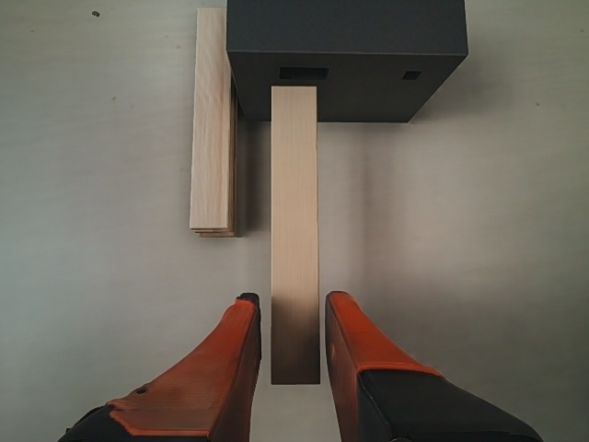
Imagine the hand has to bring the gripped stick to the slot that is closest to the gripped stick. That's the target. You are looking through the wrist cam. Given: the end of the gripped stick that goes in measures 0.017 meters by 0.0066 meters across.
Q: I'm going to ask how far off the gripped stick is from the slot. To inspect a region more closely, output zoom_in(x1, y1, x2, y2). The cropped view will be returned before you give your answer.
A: zoom_in(150, 50, 400, 300)
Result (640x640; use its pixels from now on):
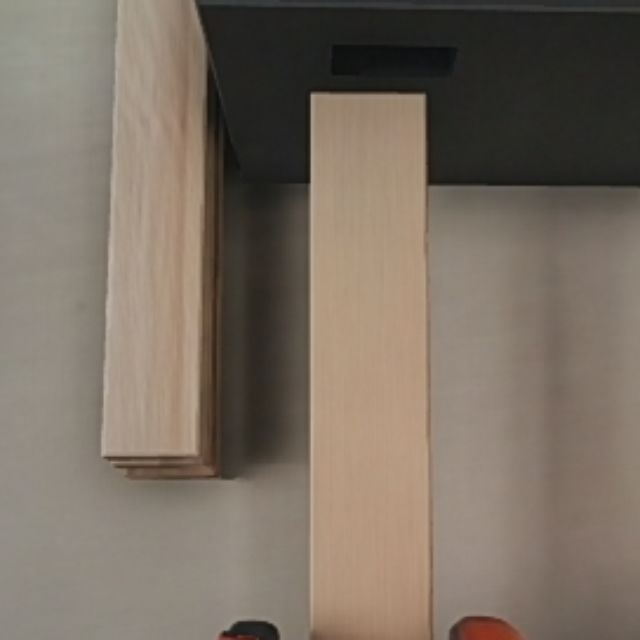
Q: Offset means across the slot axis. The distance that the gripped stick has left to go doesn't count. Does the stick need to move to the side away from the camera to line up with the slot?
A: Yes
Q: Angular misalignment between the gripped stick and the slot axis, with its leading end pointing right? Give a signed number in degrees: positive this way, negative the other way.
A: 0
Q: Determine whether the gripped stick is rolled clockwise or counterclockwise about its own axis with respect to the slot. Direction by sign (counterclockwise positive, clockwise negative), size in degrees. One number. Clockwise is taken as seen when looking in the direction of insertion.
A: 1
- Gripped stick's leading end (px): [368, 102]
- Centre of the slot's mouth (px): [392, 61]
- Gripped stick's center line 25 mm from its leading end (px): [368, 264]
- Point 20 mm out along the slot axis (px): [394, 186]
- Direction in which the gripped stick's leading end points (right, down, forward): [0.00, -0.99, 0.11]
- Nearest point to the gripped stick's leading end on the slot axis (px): [393, 107]
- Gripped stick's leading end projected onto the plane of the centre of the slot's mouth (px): [367, 55]
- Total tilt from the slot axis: 1°
